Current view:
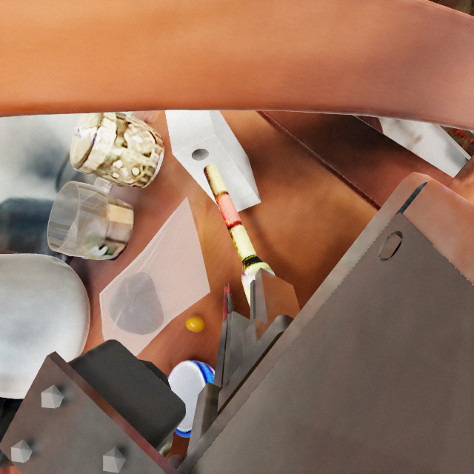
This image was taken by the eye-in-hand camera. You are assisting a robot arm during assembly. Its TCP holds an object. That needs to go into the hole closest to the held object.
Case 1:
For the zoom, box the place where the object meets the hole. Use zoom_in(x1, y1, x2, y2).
zoom_in(110, 110, 250, 250)
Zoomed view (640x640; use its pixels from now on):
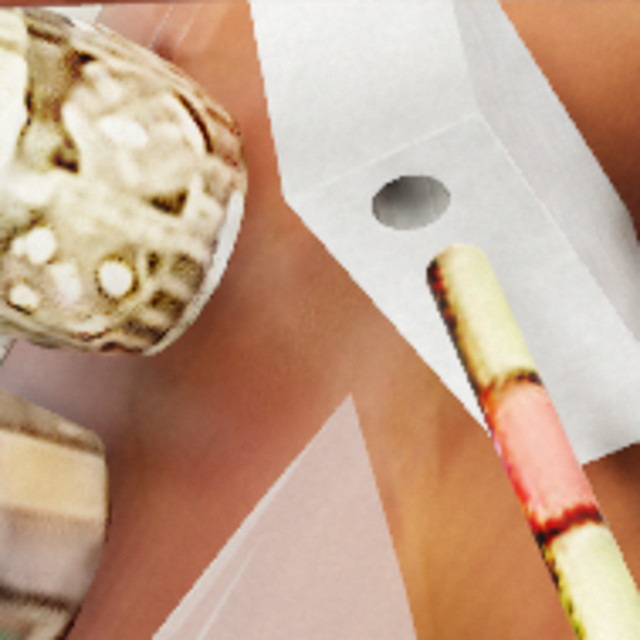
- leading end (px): [452, 259]
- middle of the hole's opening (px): [410, 203]
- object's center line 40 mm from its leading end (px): [581, 556]
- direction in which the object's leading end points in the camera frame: [-0.35, -0.80, 0.48]
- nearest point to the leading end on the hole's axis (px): [439, 336]
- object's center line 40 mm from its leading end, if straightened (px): [523, 571]
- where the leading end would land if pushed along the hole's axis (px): [420, 122]
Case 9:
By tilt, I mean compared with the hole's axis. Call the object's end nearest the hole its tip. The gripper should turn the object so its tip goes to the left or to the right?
So the tip goes to the right.
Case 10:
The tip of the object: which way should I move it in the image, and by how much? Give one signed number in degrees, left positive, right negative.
-8°
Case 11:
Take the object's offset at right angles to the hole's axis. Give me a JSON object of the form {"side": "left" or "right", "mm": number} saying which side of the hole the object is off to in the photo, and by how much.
{"side": "right", "mm": 3}
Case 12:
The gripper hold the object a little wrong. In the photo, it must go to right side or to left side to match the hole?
Left side
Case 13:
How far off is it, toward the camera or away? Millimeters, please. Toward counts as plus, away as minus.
+13 mm
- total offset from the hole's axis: 13 mm
